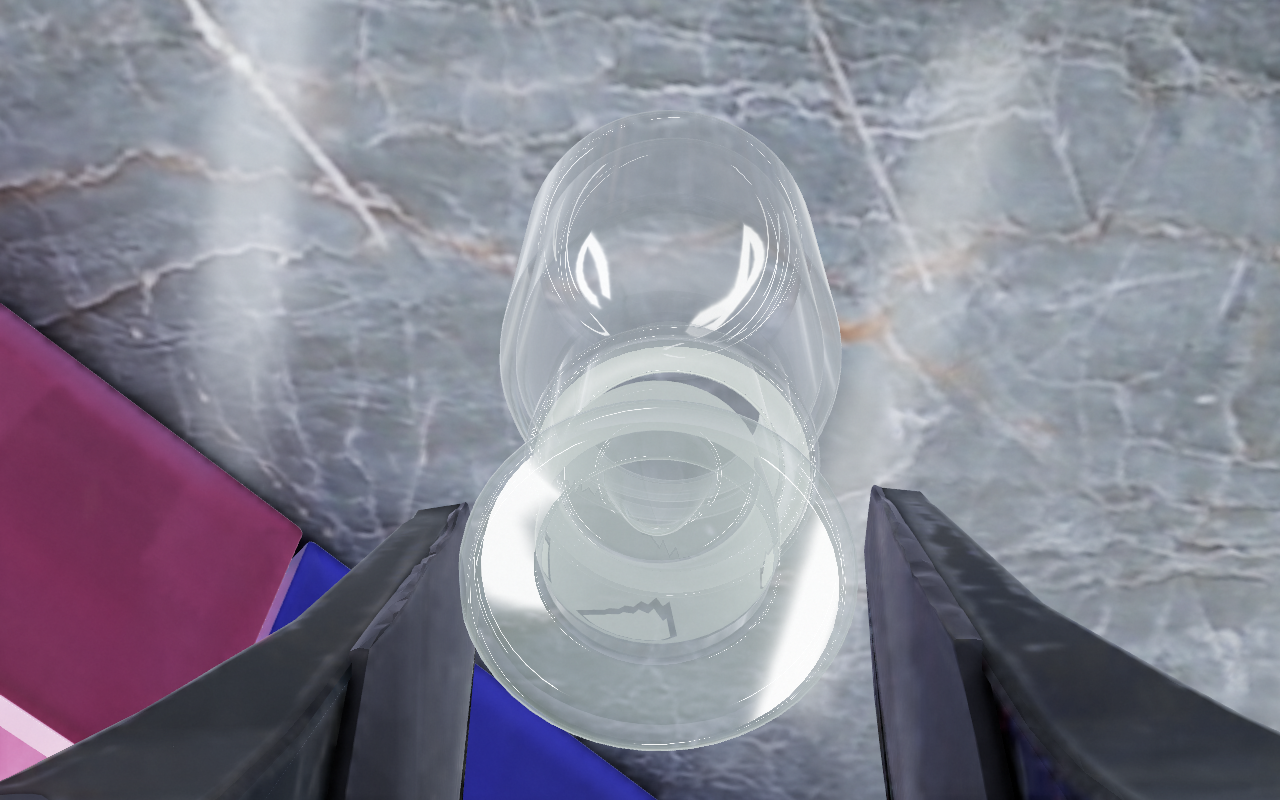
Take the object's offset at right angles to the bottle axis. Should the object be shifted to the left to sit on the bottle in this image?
No
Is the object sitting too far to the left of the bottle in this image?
Yes
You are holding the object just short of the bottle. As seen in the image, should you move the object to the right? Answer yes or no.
Yes
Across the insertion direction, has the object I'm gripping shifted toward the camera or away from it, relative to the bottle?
It has shifted toward the camera.
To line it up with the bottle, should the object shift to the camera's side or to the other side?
the other side
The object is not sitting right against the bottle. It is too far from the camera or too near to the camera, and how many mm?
Too near to the camera, by 4 mm.
